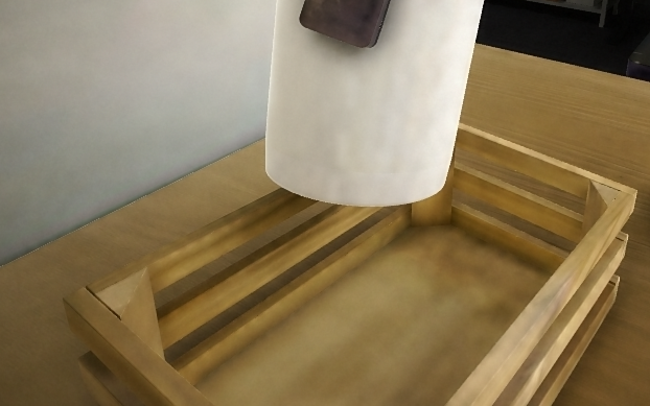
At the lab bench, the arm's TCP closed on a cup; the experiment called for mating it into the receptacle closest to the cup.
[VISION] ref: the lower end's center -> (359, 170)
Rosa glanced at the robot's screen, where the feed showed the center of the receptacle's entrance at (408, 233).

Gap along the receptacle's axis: 10.9 mm
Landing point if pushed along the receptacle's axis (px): (359, 195)
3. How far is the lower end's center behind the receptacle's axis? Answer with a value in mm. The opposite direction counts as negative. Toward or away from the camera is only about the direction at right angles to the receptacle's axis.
24.0
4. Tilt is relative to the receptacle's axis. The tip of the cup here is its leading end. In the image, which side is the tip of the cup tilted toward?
Left
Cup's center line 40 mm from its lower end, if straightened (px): (357, 70)
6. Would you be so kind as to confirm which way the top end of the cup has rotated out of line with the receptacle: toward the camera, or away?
Away
